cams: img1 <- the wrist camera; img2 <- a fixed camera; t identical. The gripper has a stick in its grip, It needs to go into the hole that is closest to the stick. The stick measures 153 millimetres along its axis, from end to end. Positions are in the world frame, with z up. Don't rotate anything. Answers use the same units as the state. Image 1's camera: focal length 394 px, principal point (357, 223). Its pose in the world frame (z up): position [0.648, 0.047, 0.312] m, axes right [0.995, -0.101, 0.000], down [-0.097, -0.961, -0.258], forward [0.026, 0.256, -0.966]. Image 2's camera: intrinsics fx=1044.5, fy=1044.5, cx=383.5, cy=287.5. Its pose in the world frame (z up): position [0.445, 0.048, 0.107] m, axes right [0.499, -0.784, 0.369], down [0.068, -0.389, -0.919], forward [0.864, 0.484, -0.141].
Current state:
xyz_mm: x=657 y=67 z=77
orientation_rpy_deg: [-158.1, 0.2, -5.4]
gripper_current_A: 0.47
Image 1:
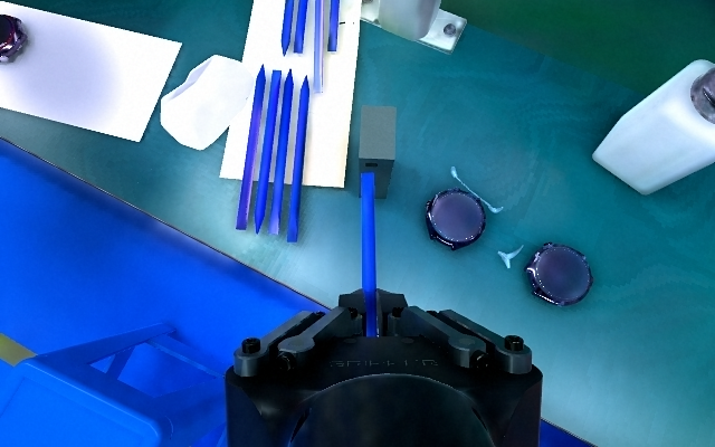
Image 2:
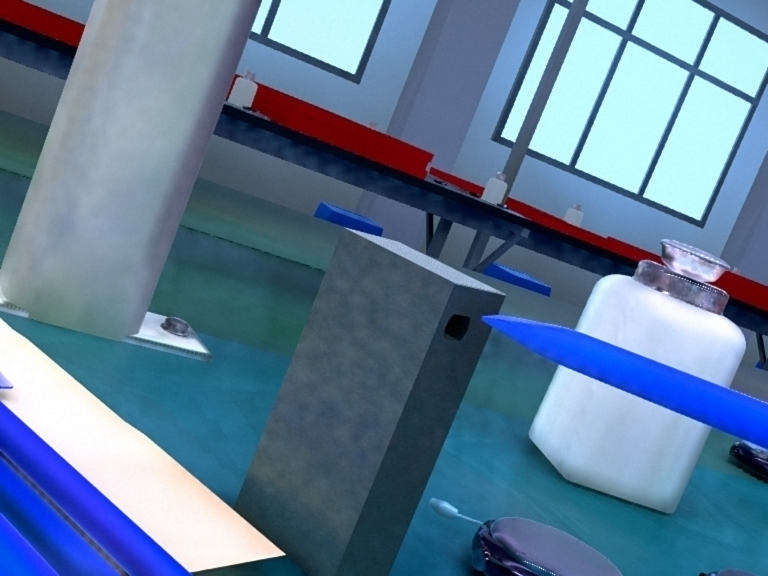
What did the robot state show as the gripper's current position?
x=657 y=67 z=77

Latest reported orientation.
[-158.1, 0.2, -5.4]
